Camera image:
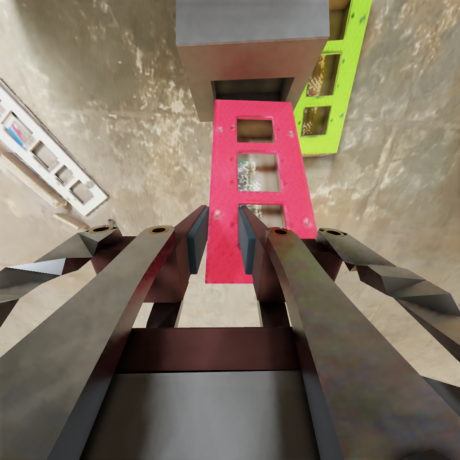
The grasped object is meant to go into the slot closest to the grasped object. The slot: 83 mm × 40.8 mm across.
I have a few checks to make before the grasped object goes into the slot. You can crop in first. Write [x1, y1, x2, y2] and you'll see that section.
[160, 40, 360, 240]
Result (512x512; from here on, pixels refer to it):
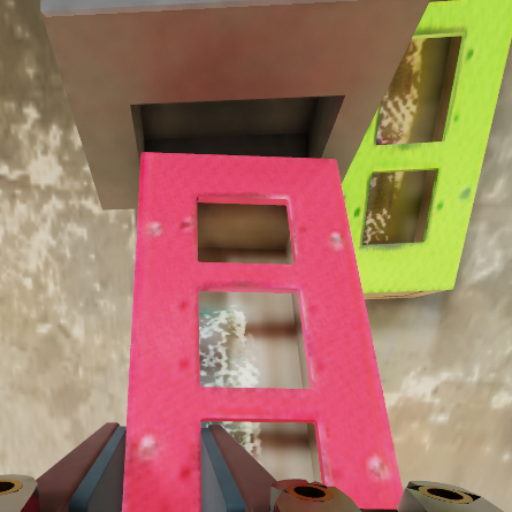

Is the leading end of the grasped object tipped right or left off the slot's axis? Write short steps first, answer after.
Leading end at x=231, y=206
50 mm back along its center line: x=236, y=289
If it were straight, that would be at x=232, y=311
The difference has a component of 3.9 px right
At about 2.29 px/mm, that's 3.9 / 2.29 = 1.7 mm
Its tail end leans asin(1.7 / 50) = 2° that way, so its leading end points left
Answer: left

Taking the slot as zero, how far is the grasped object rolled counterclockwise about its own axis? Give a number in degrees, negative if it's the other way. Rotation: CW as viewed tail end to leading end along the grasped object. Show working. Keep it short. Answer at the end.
Across its leading end, its midline runs from x=144, y=203 to x=317, y=208
Matched to the slot, that would run from x=145, y=208 to x=319, y=203
So it's rolled about 3° clockwise
Answer: -3

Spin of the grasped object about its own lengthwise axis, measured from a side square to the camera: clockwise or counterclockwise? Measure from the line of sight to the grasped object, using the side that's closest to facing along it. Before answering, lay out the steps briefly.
Across its leading end, its midline runs from x=144, y=203 to x=317, y=208
Square to the camera, that would run from x=148, y=223 to x=323, y=186
So it's rolled about 13° clockwise
Answer: clockwise

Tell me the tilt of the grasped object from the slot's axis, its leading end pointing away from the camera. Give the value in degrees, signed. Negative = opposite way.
16

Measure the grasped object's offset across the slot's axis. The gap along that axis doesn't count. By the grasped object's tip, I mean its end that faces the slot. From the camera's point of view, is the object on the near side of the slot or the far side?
The far side.
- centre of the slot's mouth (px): x=230, y=152
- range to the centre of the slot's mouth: 21.6 cm
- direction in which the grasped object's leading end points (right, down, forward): [0.00, -0.95, 0.30]
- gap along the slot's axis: 17.7 mm
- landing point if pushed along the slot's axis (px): x=231, y=169
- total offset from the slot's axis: 8.3 mm
